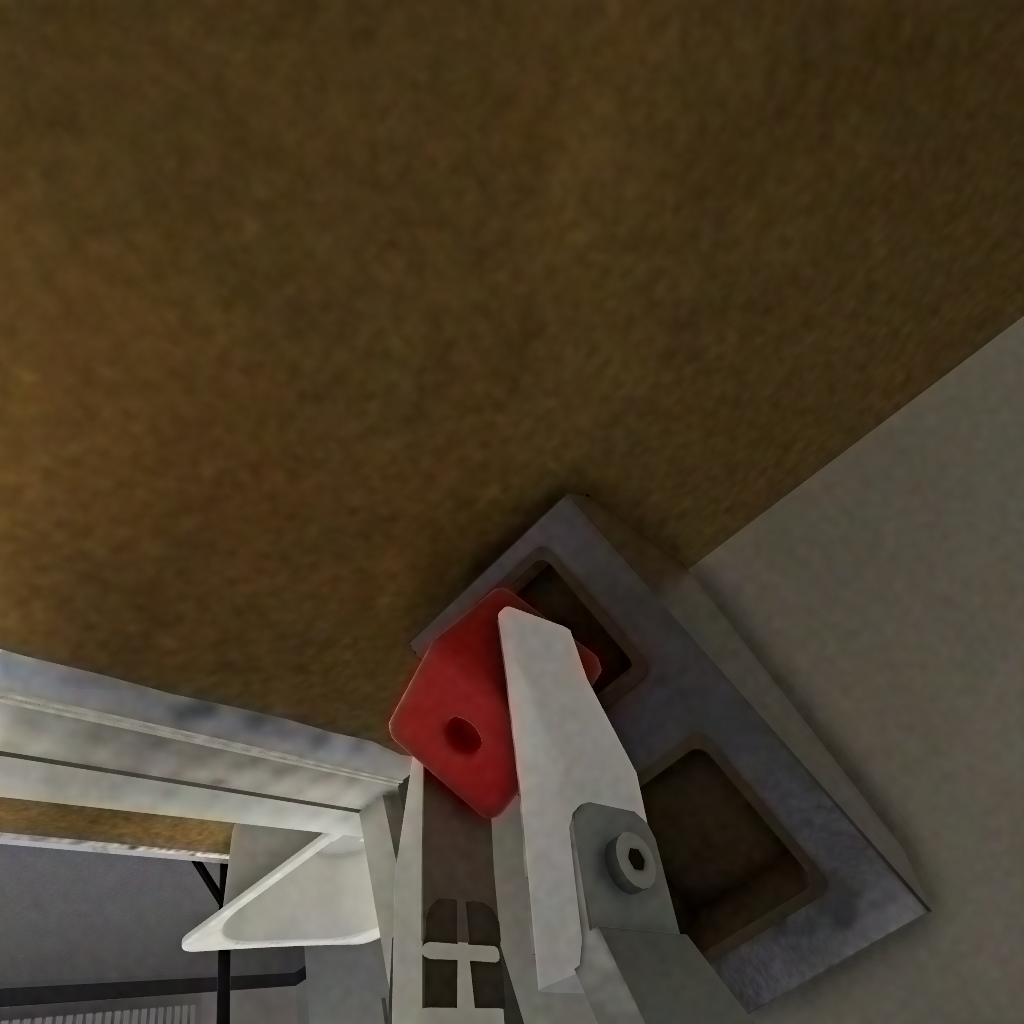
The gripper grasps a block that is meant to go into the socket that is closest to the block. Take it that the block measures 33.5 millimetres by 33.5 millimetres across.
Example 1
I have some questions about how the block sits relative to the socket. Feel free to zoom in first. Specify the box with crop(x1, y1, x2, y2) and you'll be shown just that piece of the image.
crop(390, 500, 690, 800)
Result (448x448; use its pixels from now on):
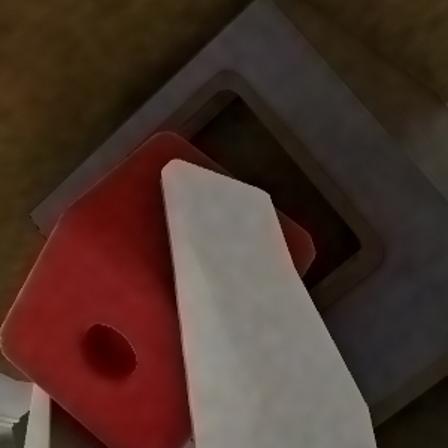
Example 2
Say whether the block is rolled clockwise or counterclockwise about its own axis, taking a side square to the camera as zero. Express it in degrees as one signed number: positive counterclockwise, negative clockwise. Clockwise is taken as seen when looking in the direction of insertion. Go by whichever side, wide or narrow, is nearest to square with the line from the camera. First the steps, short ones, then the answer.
Across its leading end, its midline runs from (130, 186) to (277, 300)
Square to the camera, that would run from (134, 180) to (273, 306)
So it's rolled about 5° counterclockwise
Answer: 5
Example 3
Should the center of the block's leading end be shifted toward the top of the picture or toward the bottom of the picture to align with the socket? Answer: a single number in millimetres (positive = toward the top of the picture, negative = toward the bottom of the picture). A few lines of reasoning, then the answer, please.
Leading end at (202, 242), socket at (220, 229)
Gap along the axis ≈ 10.1 mm
Pushed straight in, it lands at (221, 230)
Its miss has a component of 0.8 px toward the bottom of the picture
Scale that way ≈ 5.33 px/mm
Offset = 0.8 / 5.33 = 0.2 mm
Answer: 0.2
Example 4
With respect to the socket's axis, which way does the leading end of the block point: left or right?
right
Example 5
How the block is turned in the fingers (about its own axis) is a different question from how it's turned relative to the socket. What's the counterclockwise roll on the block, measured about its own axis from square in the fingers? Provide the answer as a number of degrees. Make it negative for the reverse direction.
11
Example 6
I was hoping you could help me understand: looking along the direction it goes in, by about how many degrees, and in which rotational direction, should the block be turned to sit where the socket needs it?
12° clockwise
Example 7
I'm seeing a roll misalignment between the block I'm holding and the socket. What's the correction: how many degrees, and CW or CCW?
12° CW
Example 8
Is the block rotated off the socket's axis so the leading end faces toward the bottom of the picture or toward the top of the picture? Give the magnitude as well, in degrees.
up, 17°
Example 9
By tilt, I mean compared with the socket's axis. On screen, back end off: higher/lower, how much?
Lower, 17°
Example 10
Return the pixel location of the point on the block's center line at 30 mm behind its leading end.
(118, 341)
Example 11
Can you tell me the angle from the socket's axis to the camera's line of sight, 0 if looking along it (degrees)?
23°
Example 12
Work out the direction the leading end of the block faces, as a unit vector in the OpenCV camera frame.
[0.44, -0.27, 0.86]
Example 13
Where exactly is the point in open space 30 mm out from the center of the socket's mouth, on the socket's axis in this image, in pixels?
(157, 269)
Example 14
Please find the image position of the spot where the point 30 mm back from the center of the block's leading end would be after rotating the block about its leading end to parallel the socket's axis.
(131, 287)
